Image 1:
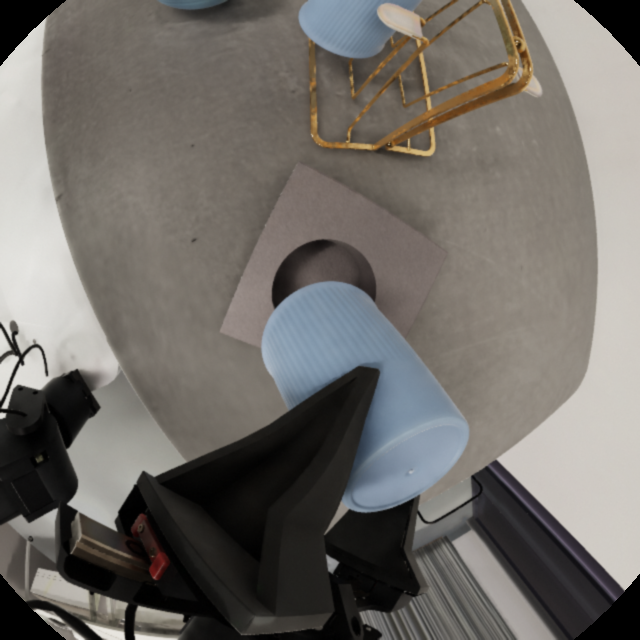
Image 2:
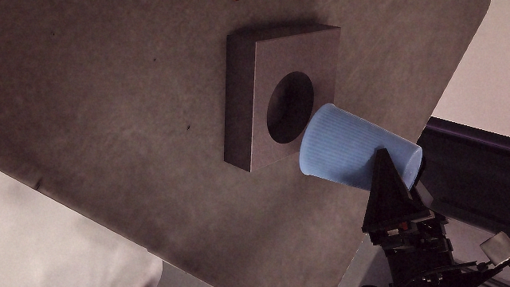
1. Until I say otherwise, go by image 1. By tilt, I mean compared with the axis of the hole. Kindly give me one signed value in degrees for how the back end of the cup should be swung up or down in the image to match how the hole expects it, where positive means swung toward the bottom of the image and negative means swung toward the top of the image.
-7°

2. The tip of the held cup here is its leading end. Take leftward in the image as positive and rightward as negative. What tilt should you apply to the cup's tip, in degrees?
-4°

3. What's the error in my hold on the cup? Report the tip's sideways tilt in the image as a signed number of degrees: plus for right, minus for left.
-4°

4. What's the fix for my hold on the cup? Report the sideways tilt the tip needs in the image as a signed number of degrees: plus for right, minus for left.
4°

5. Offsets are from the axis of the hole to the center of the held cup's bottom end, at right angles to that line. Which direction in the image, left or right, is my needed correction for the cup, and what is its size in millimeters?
Right, 11 mm

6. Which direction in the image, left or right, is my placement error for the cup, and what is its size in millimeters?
Left, 11 mm

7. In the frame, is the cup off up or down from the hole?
down
